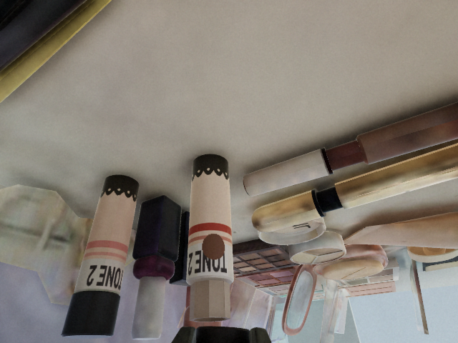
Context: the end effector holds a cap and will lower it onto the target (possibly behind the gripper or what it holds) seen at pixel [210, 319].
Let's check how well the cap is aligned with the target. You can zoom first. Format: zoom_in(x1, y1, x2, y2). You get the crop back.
zoom_in(170, 233, 280, 343)
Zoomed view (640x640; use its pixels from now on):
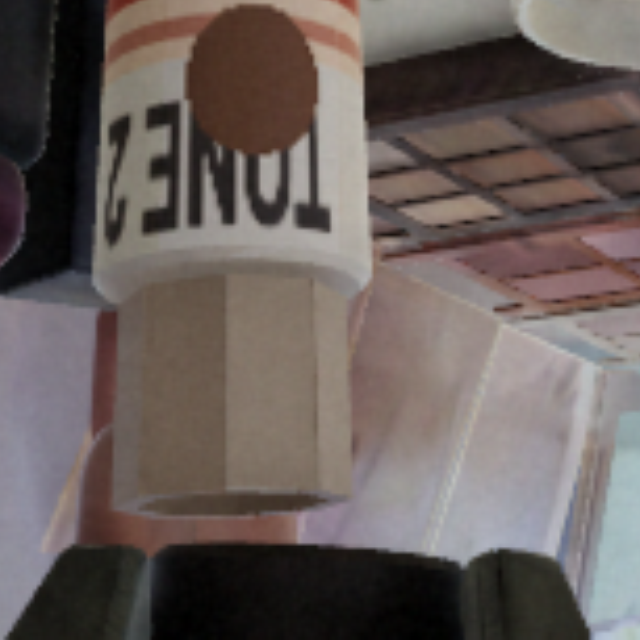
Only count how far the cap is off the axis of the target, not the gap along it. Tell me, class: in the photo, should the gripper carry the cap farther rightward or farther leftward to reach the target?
It should carry it farther leftward.
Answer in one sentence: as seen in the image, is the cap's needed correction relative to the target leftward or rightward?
Its needed correction is leftward.
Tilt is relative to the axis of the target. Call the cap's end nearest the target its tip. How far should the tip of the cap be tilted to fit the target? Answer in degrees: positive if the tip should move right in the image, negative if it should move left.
-4.6°
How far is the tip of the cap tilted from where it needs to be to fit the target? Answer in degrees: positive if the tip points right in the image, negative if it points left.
+4.6°
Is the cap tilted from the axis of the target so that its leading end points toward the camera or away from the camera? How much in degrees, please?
toward, 0.8 deg
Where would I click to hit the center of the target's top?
(232, 504)
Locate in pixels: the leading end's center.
(310, 557)
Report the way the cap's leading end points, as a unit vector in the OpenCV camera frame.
[0.04, -0.83, 0.56]
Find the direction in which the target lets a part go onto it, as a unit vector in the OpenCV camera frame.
[-0.04, -0.82, 0.57]
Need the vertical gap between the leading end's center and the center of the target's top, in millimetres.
3.2 mm
